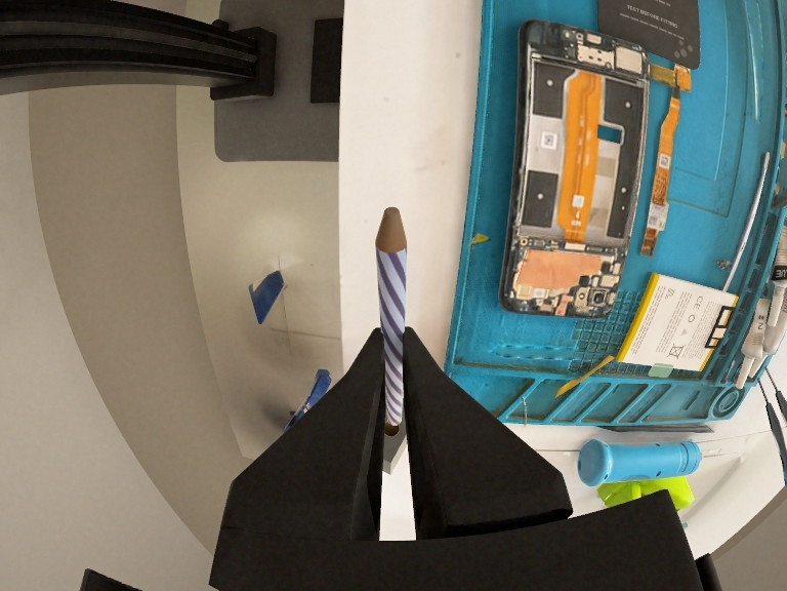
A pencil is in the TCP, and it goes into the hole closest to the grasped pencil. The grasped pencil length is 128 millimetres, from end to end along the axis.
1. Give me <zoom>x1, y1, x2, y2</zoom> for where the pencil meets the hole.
<zoom>340, 370, 450, 480</zoom>
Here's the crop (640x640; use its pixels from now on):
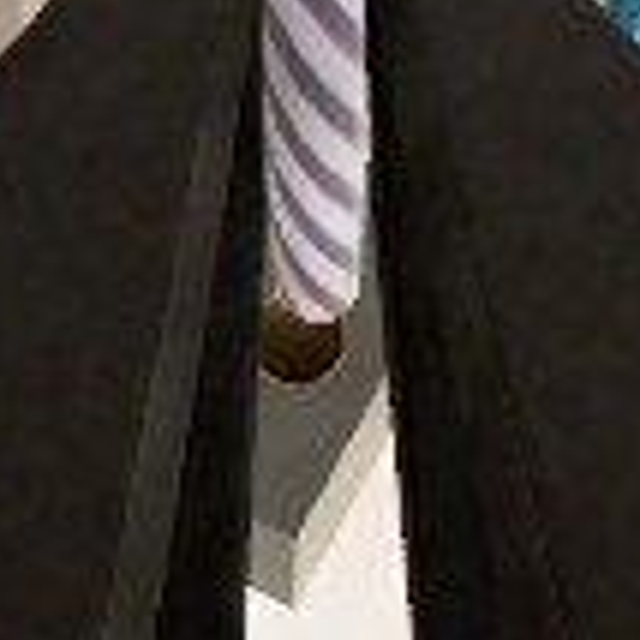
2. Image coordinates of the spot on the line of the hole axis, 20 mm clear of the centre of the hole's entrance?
(297, 278)
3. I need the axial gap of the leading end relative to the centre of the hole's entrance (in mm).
29.9 mm
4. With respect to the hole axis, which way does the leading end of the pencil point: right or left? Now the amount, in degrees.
Right, 1 degree
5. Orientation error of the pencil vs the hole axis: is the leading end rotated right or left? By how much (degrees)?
Right, 1 degree
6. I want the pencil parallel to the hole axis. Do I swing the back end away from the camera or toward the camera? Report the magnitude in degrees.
Toward, 1 degree
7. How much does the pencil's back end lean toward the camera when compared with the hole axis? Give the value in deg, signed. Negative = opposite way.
-1
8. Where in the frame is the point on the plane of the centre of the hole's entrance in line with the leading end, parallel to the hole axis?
(312, 372)
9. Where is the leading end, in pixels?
(316, 283)
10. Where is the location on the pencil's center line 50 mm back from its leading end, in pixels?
(312, 37)
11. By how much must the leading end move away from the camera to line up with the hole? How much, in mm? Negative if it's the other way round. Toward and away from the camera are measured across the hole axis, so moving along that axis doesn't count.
3.7
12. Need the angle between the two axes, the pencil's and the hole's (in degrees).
2 degrees
